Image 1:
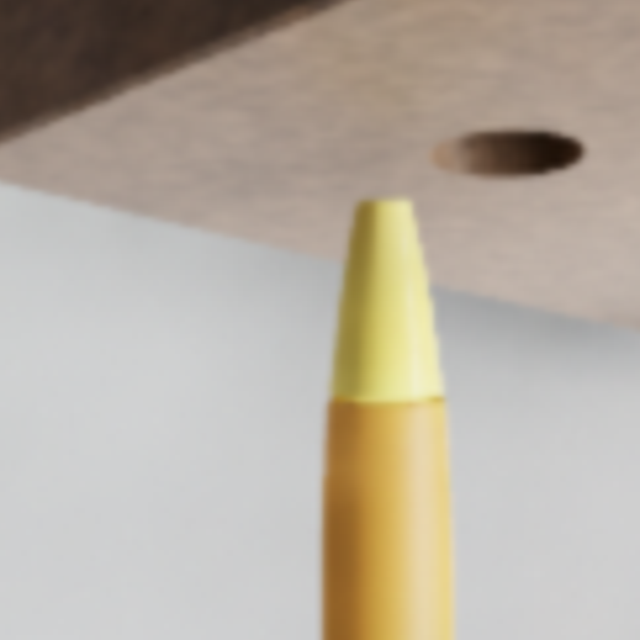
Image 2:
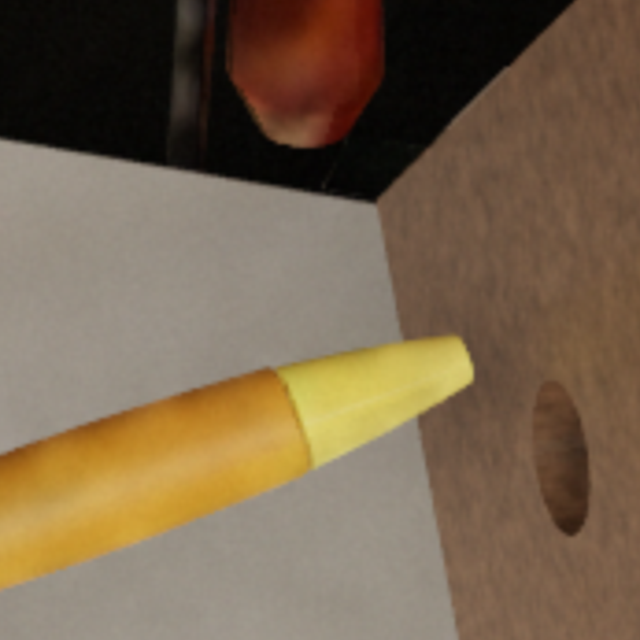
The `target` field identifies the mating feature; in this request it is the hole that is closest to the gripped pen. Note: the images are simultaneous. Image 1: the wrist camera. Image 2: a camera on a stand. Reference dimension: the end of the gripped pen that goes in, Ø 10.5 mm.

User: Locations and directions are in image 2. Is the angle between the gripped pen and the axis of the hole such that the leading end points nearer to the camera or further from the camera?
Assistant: nearer
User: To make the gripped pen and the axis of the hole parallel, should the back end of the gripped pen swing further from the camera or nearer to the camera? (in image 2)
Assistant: nearer
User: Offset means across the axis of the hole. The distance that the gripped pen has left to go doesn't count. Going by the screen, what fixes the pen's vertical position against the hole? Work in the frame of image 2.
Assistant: Bring it lower
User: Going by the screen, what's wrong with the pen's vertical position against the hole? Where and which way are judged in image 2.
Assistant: It's high
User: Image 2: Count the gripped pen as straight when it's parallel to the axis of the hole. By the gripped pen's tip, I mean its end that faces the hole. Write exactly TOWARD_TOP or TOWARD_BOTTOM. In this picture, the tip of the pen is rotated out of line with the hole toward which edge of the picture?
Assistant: TOWARD_TOP
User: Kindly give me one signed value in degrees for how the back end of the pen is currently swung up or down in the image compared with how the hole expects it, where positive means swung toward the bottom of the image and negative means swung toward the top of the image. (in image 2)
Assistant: +12°
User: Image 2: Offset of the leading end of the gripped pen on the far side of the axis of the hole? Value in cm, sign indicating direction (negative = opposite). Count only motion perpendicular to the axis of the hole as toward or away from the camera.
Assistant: 0.59
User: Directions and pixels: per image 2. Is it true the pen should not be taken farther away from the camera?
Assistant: Yes
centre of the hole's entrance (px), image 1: (506, 155)
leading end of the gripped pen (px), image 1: (383, 200)
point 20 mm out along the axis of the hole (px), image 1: (513, 395)
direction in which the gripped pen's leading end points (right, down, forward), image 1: [-0.01, -1.00, 0.05]
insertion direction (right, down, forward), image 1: [0.00, -0.96, 0.29]
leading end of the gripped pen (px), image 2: (465, 357)
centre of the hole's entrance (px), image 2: (560, 458)
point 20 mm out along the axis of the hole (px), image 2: (328, 491)
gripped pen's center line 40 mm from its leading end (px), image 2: (9, 519)
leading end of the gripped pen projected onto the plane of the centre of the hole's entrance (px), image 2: (521, 350)
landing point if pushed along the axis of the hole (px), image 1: (382, 139)
